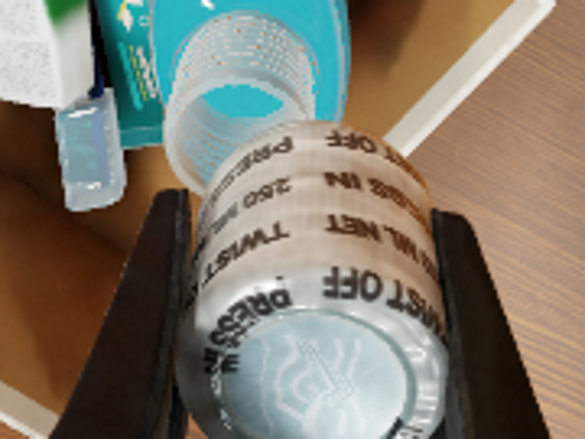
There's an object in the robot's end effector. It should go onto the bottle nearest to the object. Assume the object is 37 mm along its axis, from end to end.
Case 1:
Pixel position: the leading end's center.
(315, 210)
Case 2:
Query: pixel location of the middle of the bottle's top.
(237, 143)
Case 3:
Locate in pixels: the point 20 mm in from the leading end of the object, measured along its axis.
(313, 296)
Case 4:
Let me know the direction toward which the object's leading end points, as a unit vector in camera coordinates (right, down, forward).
[0.10, -0.45, 0.89]
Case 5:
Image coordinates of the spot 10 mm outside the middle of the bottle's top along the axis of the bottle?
(233, 175)
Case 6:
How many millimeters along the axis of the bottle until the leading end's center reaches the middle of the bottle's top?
16.9 mm
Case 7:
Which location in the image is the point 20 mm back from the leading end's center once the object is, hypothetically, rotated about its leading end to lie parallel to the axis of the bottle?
(318, 295)
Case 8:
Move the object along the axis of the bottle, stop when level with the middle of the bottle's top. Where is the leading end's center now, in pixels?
(314, 153)
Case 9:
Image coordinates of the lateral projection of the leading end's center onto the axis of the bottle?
(230, 199)
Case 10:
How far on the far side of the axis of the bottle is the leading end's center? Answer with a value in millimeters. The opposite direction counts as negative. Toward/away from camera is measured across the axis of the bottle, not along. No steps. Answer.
1.1
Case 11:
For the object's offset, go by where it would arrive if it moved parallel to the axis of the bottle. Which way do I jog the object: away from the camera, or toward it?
toward
